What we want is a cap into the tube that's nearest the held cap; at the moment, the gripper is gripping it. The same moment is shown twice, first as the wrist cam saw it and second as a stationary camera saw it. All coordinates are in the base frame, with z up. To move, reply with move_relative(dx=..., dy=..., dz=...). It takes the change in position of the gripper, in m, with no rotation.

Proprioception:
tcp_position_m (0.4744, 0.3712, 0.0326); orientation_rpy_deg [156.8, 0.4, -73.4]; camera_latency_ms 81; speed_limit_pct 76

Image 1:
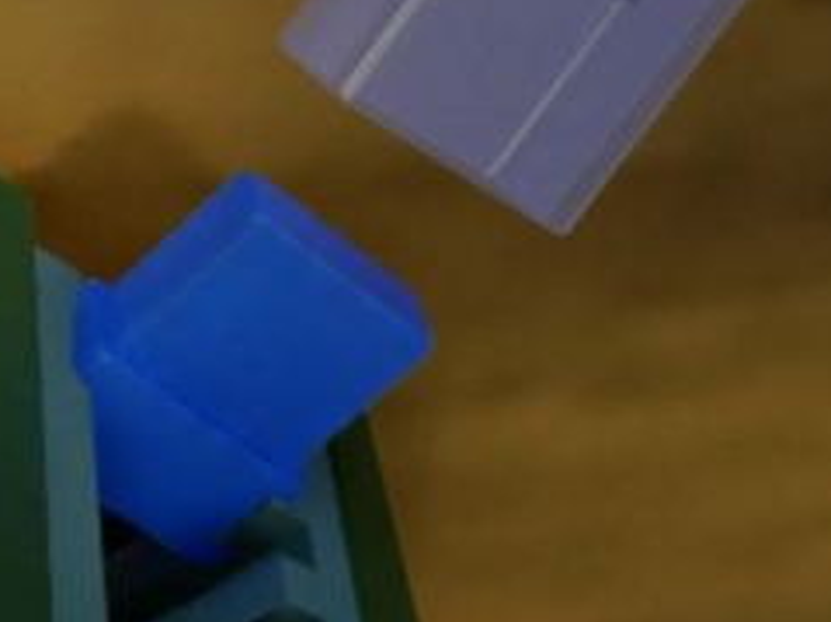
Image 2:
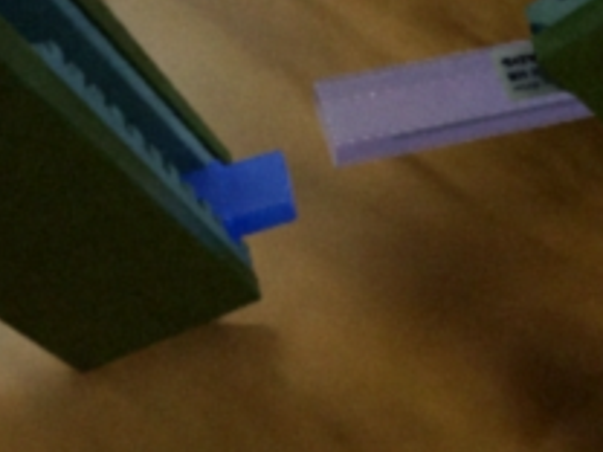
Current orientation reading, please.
[156.8, 0.4, -73.4]
